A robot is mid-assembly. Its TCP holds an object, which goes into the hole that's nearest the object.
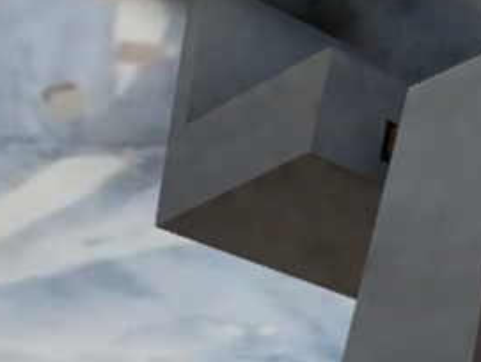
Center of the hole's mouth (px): (415, 153)

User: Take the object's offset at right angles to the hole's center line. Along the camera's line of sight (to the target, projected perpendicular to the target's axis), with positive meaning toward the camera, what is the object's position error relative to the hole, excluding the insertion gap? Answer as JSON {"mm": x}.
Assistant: {"mm": 3.1}
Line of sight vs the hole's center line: 44°
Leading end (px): (411, 154)
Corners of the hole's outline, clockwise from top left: (386, 119), (448, 148), (443, 188), (379, 159)

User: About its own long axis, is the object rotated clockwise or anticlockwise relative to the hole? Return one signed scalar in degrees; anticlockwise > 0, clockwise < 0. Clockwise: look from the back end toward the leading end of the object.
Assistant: 0
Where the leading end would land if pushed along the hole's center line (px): (397, 160)

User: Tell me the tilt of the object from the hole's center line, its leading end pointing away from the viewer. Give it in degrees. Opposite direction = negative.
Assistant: 1
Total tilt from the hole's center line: 1°
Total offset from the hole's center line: 0.0031 m
